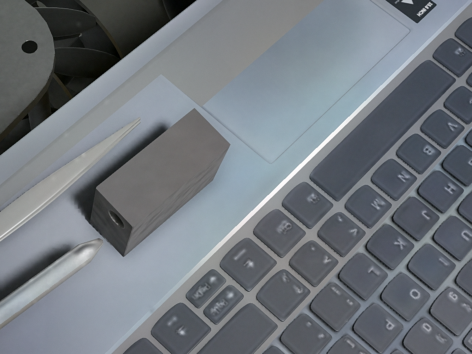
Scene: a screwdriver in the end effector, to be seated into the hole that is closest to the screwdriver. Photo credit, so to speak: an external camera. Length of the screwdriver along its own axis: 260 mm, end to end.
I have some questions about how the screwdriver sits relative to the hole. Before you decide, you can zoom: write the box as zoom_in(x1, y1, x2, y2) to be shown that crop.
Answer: zoom_in(50, 180, 180, 310)
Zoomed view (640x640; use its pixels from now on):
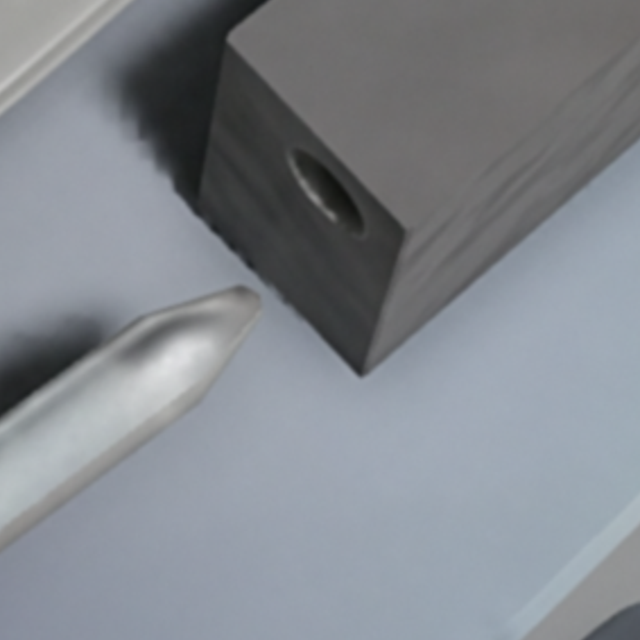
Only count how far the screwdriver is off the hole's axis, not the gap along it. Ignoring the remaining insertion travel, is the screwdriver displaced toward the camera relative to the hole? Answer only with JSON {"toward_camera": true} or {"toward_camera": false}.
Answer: {"toward_camera": true}
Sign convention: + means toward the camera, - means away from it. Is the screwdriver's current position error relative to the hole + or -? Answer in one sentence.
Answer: The error is +.
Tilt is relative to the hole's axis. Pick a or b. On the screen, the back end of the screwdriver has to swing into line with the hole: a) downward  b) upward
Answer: a
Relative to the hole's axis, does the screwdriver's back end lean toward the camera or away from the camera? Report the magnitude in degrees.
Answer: Toward, 11 degrees
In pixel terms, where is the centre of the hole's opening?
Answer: (325, 191)
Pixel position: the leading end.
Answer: (258, 294)
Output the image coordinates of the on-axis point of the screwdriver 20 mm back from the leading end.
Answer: (52, 445)
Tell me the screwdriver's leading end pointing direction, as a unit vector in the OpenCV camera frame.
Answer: [0.65, -0.50, 0.57]
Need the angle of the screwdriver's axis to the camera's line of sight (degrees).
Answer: 65 degrees
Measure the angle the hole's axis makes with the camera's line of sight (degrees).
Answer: 74 degrees
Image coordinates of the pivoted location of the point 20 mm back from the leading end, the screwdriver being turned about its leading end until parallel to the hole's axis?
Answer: (51, 468)
